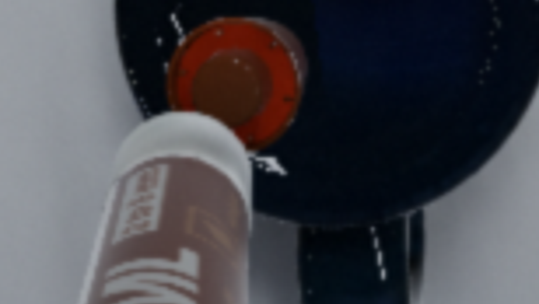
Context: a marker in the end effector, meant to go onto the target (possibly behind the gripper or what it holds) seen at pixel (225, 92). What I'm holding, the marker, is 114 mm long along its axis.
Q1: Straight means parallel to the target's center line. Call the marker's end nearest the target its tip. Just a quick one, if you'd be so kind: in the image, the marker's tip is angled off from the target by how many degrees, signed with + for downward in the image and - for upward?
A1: -8.3°

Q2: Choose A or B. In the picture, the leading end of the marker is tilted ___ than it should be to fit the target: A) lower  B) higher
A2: B

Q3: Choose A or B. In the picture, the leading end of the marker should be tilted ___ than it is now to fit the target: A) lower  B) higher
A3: A

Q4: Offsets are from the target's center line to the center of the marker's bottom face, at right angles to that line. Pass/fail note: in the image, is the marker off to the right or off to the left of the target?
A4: Off to the left

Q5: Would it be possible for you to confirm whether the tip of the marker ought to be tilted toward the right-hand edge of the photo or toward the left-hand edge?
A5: It ought to be tilted toward the right-hand edge.

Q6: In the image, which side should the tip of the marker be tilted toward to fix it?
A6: Right

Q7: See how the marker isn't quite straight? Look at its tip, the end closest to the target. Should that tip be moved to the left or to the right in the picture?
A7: Right

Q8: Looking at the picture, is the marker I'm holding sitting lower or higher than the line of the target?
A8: lower
